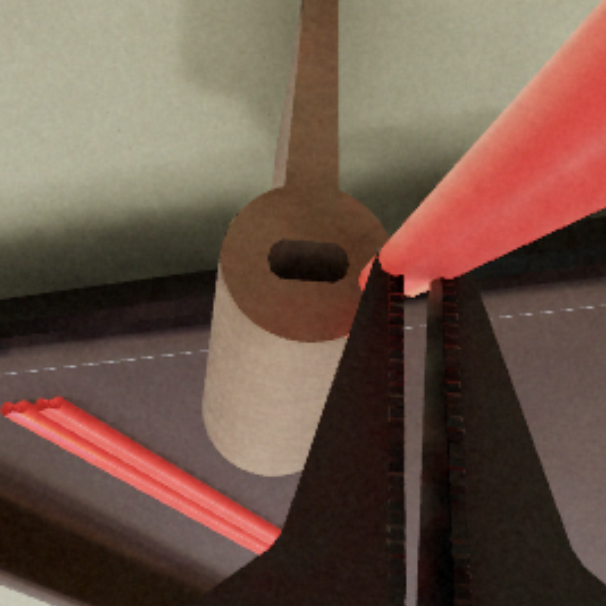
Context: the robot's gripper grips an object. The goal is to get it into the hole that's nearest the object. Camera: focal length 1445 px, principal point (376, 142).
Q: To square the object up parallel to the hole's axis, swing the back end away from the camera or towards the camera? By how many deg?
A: 21 deg away
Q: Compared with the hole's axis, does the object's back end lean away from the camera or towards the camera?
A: towards
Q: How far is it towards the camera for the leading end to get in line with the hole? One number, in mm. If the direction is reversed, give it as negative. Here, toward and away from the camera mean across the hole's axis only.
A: -0.2
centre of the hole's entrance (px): (308, 260)
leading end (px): (391, 281)
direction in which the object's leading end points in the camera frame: [-0.06, 0.15, 0.99]
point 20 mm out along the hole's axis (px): (332, 165)
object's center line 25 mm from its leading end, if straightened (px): (437, 160)
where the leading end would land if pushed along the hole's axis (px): (389, 287)
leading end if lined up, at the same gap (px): (310, 254)
